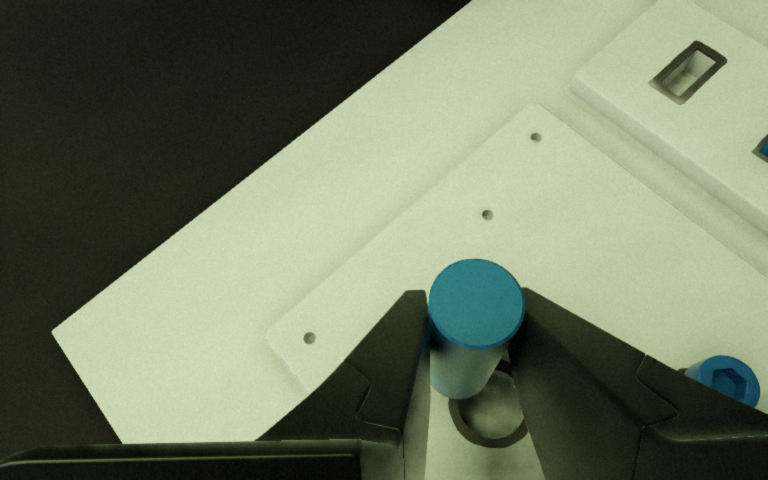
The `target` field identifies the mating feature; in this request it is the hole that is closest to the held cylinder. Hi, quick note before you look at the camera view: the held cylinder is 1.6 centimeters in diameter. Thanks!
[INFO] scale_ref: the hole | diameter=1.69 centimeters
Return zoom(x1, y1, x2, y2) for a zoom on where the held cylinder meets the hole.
zoom(390, 250, 620, 480)
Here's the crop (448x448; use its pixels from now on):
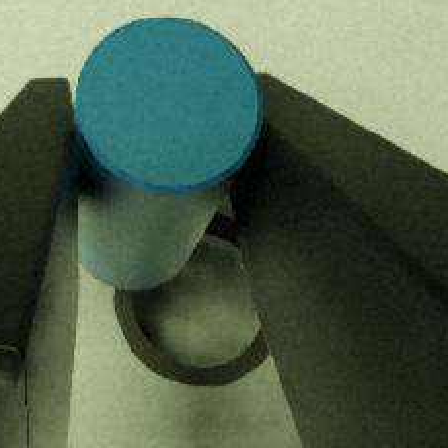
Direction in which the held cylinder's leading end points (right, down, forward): [0.05, 0.43, 0.90]
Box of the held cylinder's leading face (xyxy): [67, 165, 194, 291]
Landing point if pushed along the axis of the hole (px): (128, 235)
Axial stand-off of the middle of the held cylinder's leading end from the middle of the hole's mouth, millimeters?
Hard to tell from nearly end-on: probably 0 to 9 mm. A look from the side would settle it.
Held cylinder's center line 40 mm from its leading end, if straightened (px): (148, 156)
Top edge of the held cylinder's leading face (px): (127, 165)
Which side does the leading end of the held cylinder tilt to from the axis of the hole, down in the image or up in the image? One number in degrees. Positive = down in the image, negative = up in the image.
+3
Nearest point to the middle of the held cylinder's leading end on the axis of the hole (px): (203, 291)
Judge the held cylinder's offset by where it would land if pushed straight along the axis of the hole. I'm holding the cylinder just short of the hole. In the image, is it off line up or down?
up
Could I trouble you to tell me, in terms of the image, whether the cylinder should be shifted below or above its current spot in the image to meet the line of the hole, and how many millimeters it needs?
Below, 8 mm
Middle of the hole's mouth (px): (198, 297)
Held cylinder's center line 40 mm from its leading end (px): (159, 132)
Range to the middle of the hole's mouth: 14.6 cm
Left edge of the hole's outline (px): (131, 298)
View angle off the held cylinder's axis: 13°
